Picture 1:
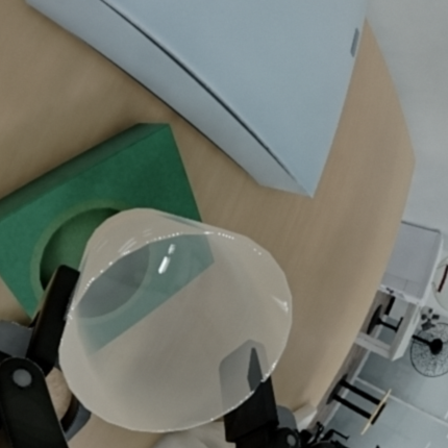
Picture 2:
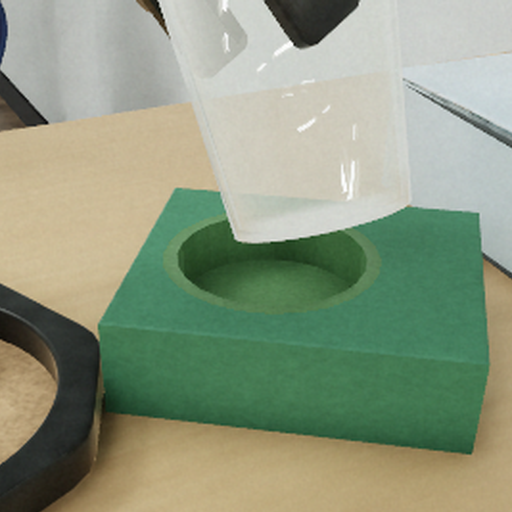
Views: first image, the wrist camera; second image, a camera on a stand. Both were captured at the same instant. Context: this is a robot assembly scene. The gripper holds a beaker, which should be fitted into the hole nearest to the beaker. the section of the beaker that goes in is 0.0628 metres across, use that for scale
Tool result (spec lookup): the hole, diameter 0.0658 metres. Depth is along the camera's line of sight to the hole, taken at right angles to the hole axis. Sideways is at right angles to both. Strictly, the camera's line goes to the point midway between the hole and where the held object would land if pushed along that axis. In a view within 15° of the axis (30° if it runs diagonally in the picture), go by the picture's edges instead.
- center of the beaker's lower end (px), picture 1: [140, 265]
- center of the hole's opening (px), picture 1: [98, 266]
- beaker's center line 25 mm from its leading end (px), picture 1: [150, 282]
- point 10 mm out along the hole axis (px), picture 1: [105, 273]
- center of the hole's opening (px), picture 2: [271, 256]
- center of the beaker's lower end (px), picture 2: [321, 217]
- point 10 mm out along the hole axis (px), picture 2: [272, 230]
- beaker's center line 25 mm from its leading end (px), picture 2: [306, 142]
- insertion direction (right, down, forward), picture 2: [-0.01, 0.81, 0.59]
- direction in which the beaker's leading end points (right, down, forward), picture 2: [0.22, 0.93, 0.31]
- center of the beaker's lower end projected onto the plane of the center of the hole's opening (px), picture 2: [318, 264]
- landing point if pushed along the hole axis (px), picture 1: [124, 253]

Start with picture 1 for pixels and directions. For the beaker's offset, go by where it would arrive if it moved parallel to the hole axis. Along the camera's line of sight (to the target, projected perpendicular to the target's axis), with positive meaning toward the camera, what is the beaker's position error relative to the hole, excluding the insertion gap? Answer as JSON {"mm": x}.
{"mm": -8.1}

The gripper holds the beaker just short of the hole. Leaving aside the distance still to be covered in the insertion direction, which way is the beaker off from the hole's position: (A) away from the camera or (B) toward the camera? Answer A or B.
A

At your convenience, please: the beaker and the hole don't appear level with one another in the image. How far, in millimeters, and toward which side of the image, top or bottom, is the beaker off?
Toward the top, 14.9 mm

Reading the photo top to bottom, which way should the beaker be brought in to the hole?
Toward the bottom

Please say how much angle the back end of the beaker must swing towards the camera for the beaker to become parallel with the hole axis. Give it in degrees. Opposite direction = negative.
-19

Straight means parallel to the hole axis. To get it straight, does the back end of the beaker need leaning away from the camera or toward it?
Away from the camera

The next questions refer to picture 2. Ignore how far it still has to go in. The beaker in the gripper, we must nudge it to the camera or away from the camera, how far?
Away from the camera, 4.5 mm.

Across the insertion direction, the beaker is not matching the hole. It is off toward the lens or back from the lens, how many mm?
Toward the lens, 4.5 mm.
